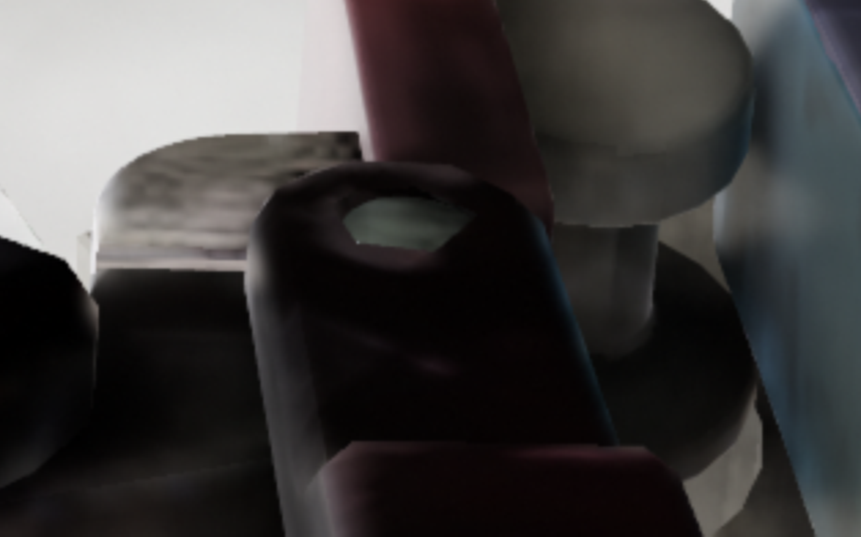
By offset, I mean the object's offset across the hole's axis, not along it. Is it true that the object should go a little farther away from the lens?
No
